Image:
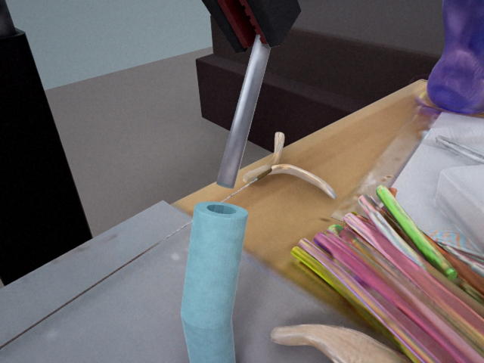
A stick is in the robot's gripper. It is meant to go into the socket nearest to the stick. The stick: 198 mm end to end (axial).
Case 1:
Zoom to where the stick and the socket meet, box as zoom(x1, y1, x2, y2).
zoom(170, 90, 300, 220)
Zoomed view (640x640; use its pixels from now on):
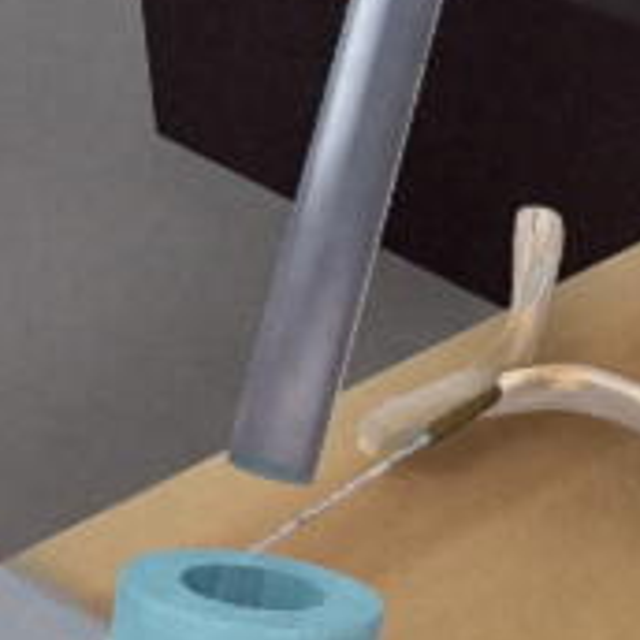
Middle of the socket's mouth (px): (253, 586)
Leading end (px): (270, 472)
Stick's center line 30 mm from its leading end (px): (368, 105)
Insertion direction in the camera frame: [-0.15, 0.97, 0.20]
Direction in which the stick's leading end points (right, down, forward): [-0.24, 0.95, -0.20]

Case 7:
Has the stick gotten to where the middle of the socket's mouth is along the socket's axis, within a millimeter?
No
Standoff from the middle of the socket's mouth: 9.1 mm
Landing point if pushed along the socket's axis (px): (253, 587)

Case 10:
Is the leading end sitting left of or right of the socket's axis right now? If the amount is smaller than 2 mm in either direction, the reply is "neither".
neither

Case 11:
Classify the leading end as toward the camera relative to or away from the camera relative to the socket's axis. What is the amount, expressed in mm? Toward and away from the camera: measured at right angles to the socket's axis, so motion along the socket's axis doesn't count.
Toward, 0.3 mm

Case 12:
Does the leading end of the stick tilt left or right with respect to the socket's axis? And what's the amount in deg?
Left, 7°

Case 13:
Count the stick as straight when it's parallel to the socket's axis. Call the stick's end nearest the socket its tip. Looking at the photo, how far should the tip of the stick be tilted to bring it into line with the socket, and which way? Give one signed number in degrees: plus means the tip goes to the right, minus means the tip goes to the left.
7°

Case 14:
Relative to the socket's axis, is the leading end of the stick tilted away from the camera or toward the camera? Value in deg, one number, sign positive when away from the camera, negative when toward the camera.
-23

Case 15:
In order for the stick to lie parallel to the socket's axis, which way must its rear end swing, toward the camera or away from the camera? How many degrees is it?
Toward, 23°
